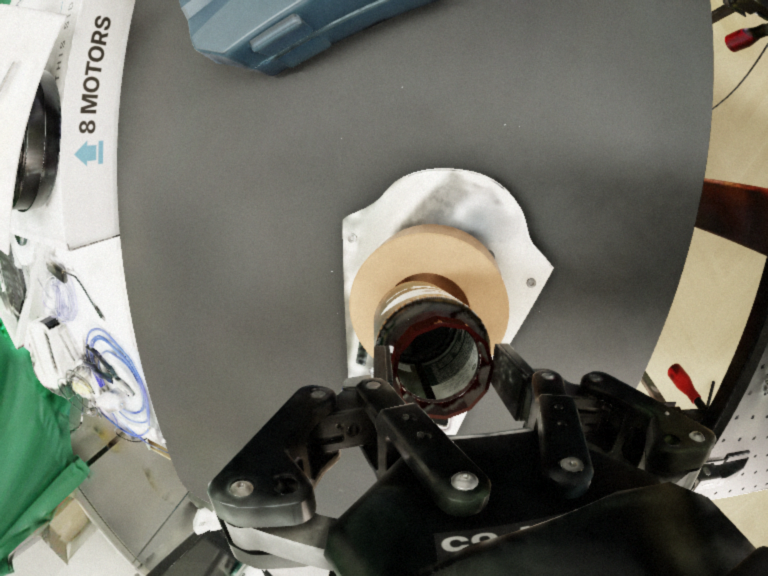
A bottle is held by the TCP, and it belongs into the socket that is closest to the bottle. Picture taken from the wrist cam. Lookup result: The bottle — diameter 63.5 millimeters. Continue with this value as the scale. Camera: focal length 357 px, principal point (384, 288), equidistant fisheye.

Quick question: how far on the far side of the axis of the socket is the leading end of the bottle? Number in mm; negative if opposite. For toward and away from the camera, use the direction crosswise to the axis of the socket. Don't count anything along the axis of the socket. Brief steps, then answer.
Leading end at (415, 321), socket at (427, 314)
Gap along the axis ≈ 9.9 mm
Pushed straight in, it lands at (416, 316)
Its miss has a component of 5.2 px away from the camera
Scale that way ≈ 1.16 px/mm
Offset = 5.2 / 1.16 = 4.5 mm
Answer: 4.5
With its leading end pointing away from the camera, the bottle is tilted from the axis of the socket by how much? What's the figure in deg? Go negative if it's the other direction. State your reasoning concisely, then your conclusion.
Leading end at (415, 321)
50 mm back along its center line: (424, 338)
If it were straight, that would be at (404, 354)
The difference has a component of 18.6 px toward the camera
At about 1.37 px/mm, that's 18.6 / 1.37 = 13.6 mm
Its back end leans asin(13.6 / 50) = 16° that way, so its leading end points away from the camera
Answer: 16
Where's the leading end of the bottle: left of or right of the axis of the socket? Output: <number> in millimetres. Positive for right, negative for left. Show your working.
Leading end at (415, 321), socket at (427, 314)
Gap along the axis ≈ 9.9 mm
Pushed straight in, it lands at (416, 316)
Its miss has a component of 9.6 px left
Scale that way ≈ 1.27 px/mm
Offset = 9.6 / 1.27 = 7.6 mm
Answer: -7.6
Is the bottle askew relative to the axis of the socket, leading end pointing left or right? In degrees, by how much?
Left, 11 degrees
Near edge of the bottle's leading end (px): (424, 283)
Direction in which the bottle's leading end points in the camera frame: [-0.03, -0.12, 0.99]
